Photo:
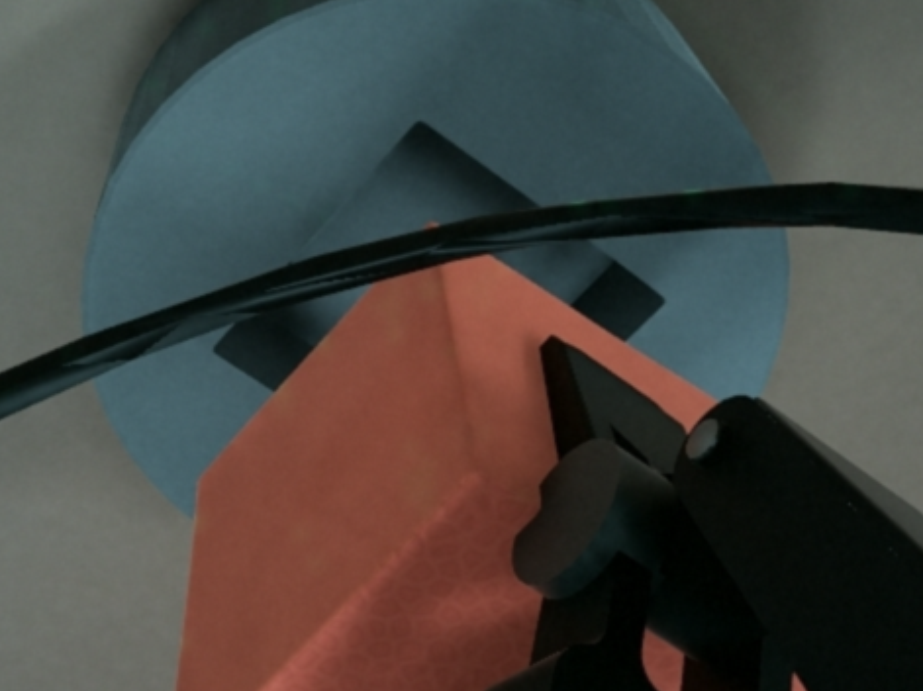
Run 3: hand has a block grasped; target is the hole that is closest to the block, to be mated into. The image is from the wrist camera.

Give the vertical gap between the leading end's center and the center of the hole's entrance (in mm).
42.5 mm

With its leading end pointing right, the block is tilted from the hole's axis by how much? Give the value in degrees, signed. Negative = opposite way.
0

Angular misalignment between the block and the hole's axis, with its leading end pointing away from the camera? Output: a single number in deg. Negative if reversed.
-1

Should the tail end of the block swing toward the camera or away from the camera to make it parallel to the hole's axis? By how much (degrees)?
toward, 1°

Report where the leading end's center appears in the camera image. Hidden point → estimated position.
(460, 442)

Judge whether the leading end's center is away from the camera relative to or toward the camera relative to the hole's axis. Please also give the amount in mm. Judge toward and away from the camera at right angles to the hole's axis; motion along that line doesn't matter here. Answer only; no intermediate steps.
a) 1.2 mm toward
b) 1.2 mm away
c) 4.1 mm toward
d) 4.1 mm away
c

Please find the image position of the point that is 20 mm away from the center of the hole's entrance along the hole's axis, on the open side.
(449, 385)

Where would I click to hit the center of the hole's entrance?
(439, 325)

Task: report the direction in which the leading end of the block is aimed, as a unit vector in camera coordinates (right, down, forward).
[-0.06, -0.49, 0.87]

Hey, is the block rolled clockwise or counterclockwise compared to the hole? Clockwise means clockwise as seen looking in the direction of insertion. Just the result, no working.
counterclockwise

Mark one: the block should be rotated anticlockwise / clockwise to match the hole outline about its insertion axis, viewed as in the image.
clockwise

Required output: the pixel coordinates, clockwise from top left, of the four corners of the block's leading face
(431, 208), (726, 406), (483, 636), (194, 479)

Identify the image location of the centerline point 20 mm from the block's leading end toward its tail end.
(474, 526)

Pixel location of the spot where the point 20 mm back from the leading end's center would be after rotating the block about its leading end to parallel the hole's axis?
(474, 523)
